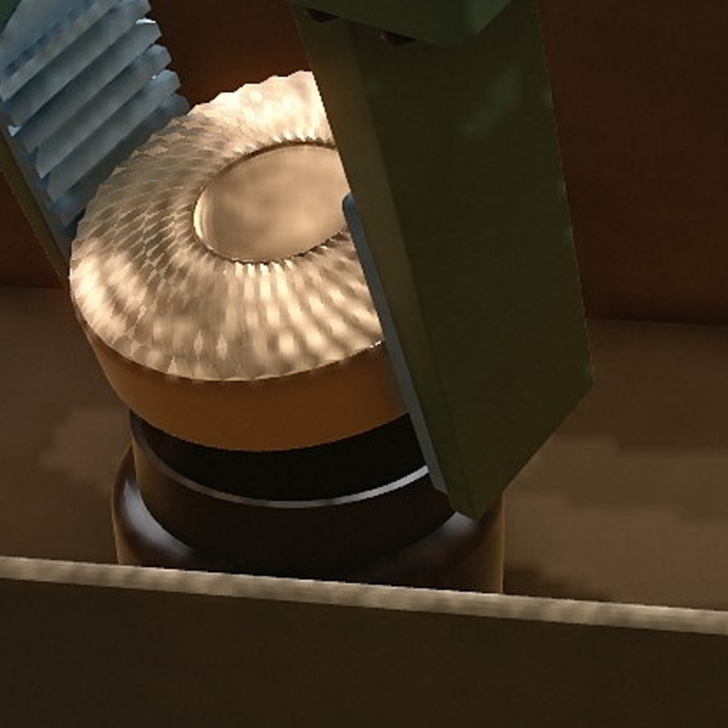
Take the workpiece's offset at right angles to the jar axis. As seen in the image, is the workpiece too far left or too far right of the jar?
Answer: Too far right
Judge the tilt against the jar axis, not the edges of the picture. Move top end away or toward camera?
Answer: away
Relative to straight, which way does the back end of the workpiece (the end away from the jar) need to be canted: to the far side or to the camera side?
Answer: Far side
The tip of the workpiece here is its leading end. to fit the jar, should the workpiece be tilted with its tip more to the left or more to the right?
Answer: left
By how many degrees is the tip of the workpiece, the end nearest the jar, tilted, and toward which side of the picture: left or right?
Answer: 12.3° to the right
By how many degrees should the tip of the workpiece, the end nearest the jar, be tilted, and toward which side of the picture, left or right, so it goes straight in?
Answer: 12.3° to the left
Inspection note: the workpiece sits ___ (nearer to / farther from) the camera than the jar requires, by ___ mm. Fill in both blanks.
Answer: Nearer to, 7.1 mm
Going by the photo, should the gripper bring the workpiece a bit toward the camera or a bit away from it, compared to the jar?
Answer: A bit away from the camera, 7.1 mm.
